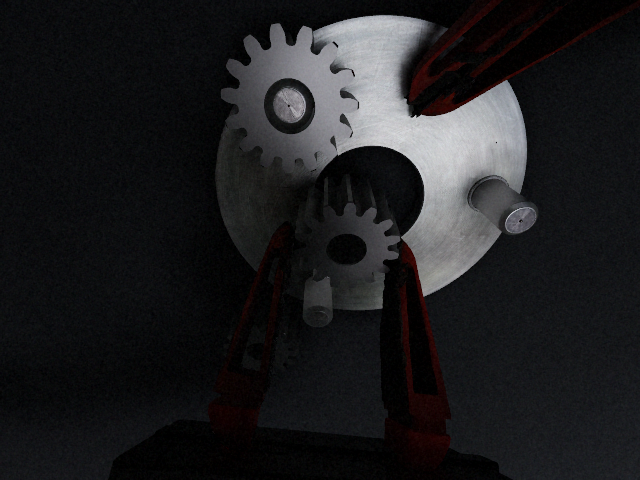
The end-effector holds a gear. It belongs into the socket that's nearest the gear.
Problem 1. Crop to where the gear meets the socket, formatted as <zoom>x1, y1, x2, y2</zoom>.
<zoom>230, 80, 500, 350</zoom>
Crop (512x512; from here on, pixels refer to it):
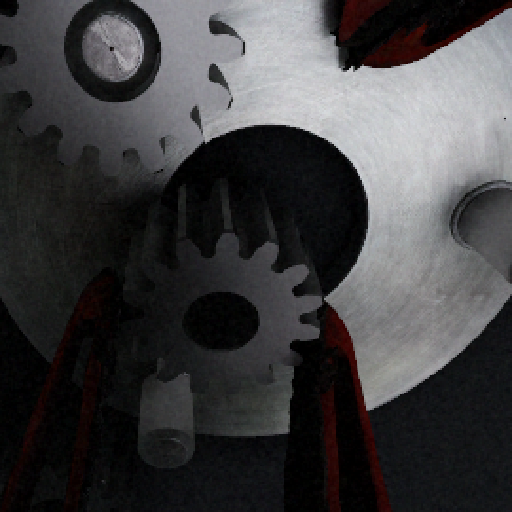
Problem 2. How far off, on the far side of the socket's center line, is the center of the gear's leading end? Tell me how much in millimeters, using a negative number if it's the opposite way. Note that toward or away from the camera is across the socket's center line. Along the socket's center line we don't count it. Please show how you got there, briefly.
Leading end at [215, 259], socket at [260, 233]
Gap along the axis ≈ 2.8 mm
Pushed straight in, it lands at [215, 254]
Its miss has a component of 10.1 px away from the camera
Scale that way ≈ 3.67 px/mm
Offset = 10.1 / 3.67 = 2.8 mm
Answer: 2.8
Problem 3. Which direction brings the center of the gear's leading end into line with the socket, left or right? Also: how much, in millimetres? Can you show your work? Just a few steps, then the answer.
Leading end at [215, 259], socket at [260, 233]
Gap along the axis ≈ 2.8 mm
Pushed straight in, it lands at [215, 254]
Its miss has a component of 48.5 px left
Scale that way ≈ 4.13 px/mm
Offset = 48.5 / 4.13 = 11.7 mm
Answer: right, 11.7 mm
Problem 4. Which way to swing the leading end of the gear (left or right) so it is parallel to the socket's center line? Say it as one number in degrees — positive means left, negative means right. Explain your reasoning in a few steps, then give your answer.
Leading end at [215, 259]
20 mm back along its center line: [219, 307]
If it were straight, that would be at [222, 303]
The difference has a component of 3.5 px left
At about 4.71 px/mm, that's 3.5 / 4.71 = 0.7 mm
Its rear end leans asin(0.7 / 20) = 2° that way, so its leading end points right
Answer: 2
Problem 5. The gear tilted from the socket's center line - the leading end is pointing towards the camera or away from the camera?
towards
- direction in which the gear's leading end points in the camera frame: [0.03, -0.58, 0.81]
